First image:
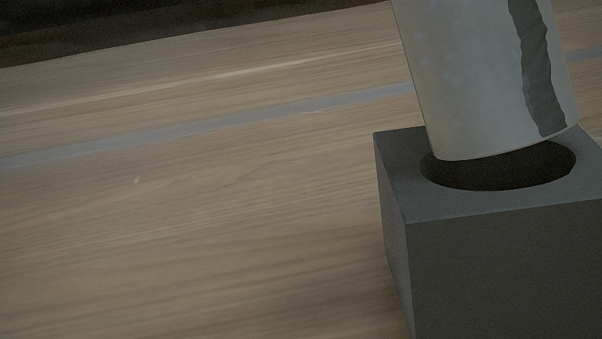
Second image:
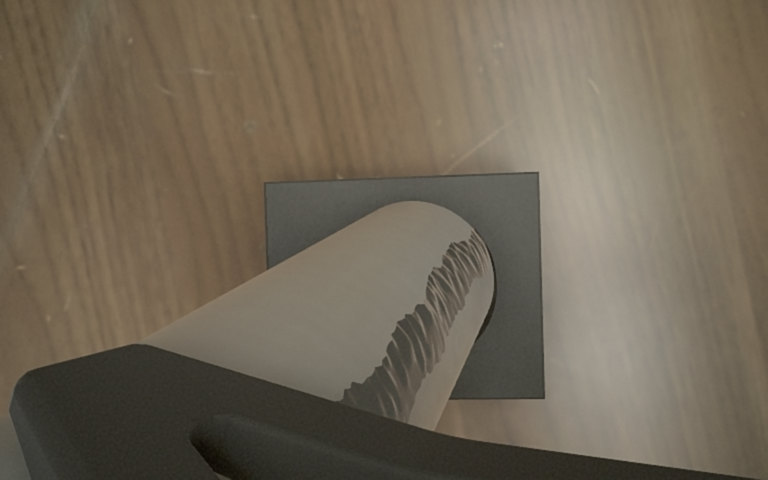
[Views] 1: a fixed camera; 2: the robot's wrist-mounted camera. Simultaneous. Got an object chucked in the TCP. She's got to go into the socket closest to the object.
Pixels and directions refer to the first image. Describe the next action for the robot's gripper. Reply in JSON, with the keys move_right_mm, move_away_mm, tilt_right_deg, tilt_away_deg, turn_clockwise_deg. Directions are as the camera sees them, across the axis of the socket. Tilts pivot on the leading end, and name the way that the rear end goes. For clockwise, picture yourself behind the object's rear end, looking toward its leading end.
{"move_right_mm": -3.1, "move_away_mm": -0.6, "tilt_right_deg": 11, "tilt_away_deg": -8, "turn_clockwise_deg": 0}
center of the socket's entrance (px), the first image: (496, 162)
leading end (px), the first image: (505, 138)
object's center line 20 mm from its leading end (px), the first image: (488, 75)
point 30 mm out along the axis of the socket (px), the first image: (490, 67)
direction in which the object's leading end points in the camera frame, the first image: [0.29, 0.94, 0.17]
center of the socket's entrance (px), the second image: (416, 287)
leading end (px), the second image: (414, 279)
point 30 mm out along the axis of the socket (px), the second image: (408, 298)
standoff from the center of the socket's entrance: 7 mm
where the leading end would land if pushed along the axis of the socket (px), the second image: (415, 277)
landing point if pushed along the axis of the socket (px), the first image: (506, 160)
